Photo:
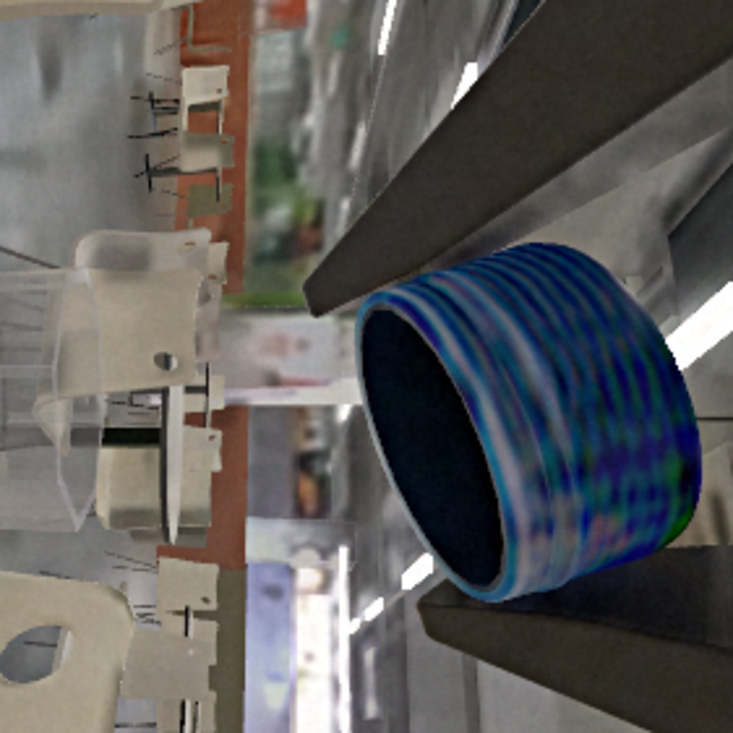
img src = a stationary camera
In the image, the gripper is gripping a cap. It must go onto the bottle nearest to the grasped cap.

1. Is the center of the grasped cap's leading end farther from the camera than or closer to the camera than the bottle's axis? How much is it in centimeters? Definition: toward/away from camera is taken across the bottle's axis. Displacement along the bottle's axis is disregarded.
0.7 cm farther
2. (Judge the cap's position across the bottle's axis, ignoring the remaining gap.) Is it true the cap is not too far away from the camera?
No
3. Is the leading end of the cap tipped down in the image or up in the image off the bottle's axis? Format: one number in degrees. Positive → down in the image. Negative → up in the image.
+20
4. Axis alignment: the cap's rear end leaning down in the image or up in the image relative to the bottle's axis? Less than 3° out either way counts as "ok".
Up
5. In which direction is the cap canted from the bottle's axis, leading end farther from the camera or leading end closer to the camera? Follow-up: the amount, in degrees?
6° closer
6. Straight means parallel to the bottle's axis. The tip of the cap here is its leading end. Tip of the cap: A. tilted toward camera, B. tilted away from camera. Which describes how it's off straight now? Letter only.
A
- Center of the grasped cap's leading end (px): (419, 447)
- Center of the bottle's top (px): (82, 399)
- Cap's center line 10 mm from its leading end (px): (524, 414)
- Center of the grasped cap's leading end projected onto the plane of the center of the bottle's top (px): (94, 445)
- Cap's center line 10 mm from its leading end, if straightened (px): (534, 448)
